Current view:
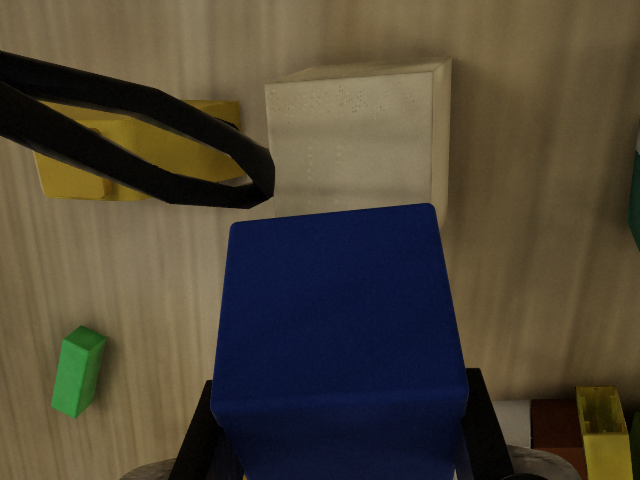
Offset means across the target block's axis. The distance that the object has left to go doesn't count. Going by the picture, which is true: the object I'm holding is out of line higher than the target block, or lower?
lower
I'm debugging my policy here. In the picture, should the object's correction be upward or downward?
Upward
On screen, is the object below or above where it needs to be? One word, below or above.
below
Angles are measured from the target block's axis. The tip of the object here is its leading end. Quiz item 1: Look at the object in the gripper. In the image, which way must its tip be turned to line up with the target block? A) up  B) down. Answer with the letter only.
B
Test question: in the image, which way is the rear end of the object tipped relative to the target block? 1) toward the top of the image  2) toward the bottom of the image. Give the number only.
2
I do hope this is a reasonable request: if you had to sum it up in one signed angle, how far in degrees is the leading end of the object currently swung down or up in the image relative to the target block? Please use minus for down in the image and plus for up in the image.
+27°
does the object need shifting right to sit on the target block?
no
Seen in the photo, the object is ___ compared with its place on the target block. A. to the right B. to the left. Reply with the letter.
A
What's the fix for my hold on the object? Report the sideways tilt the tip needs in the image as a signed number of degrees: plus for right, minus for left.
14°
